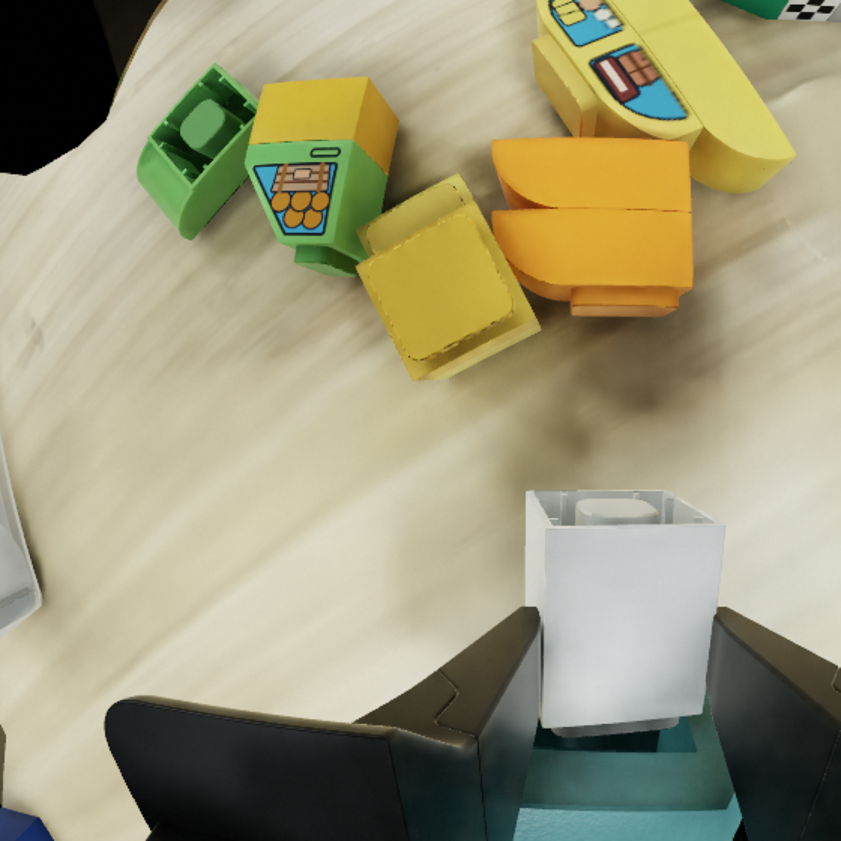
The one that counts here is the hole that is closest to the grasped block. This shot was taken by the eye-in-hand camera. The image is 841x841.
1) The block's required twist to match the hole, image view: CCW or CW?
CW
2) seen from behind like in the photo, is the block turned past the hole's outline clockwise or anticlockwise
anticlockwise
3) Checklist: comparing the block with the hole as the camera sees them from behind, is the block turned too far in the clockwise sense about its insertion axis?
No
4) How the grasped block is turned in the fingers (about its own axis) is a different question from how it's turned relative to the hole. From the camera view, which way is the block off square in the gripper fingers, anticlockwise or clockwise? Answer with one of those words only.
anticlockwise
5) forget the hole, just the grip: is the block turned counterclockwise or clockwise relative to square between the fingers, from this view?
counterclockwise
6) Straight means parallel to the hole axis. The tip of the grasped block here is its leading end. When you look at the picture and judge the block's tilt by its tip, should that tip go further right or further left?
The tip should go further left.
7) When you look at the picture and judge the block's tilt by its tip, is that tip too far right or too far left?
The tip is too far right.
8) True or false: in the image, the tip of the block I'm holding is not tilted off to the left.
True
